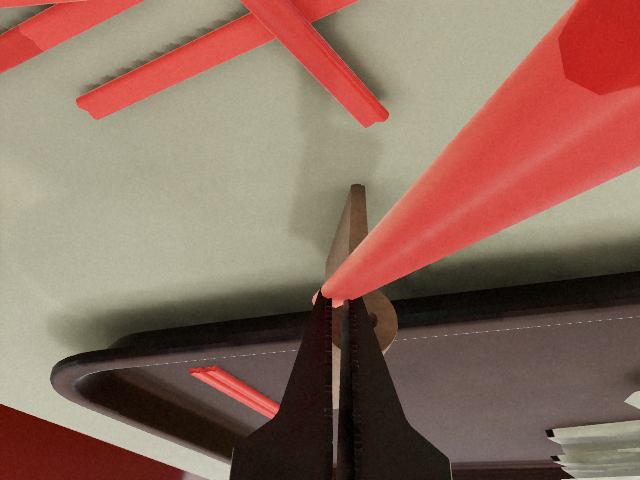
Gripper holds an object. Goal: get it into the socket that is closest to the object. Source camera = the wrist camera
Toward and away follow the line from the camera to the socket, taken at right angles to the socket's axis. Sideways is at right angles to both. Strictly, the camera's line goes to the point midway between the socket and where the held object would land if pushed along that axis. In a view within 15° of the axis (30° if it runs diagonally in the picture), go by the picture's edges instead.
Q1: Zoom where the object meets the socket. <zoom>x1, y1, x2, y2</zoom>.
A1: <zoom>250, 180, 430, 360</zoom>
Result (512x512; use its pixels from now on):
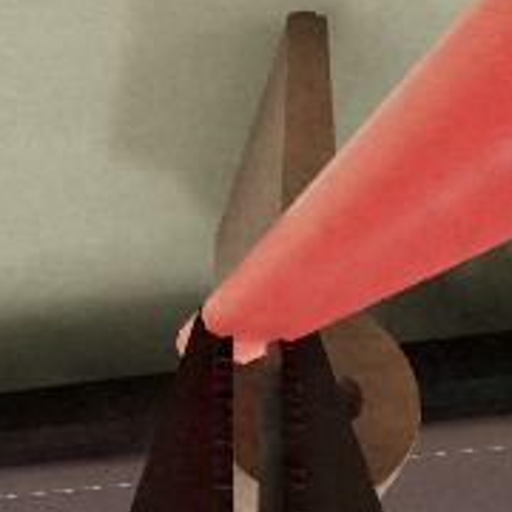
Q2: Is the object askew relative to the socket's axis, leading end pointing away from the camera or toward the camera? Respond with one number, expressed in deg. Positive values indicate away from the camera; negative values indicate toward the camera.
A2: 21
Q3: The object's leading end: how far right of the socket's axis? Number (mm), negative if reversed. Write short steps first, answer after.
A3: Leading end at (218, 344), socket at (312, 396)
Gap along the axis ≈ 1.5 mm
Pushed straight in, it lands at (215, 351)
Its miss has a component of 107.5 px left
Scale that way ≈ 12.76 px/mm
Offset = 107.5 / 12.76 = 8.4 mm
Final answer: -8.4
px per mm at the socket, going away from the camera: 11.6
